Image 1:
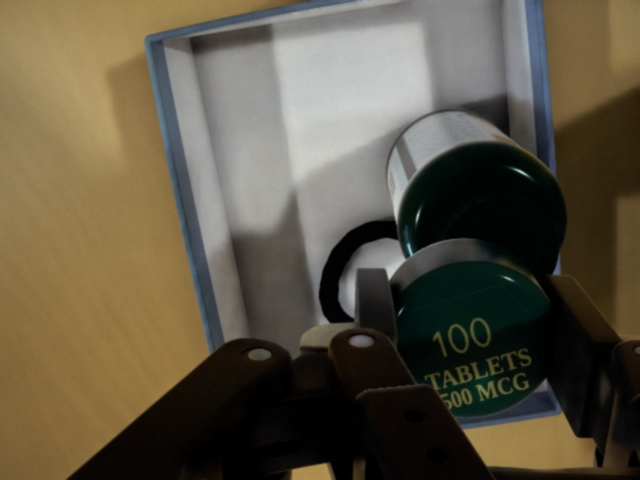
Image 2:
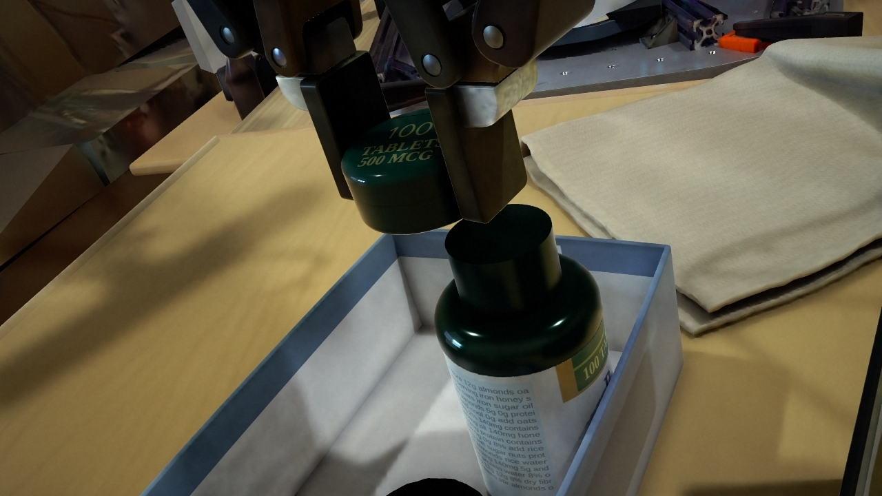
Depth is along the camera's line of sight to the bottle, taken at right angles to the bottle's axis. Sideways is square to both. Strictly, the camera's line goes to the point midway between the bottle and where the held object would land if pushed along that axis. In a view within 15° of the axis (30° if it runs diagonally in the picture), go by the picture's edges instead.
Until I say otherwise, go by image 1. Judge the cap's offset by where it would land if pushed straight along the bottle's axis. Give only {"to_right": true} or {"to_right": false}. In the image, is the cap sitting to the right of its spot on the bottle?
{"to_right": false}
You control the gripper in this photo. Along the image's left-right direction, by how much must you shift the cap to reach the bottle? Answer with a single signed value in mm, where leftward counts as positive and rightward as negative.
-15 mm
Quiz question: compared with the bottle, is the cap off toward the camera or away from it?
Away from it
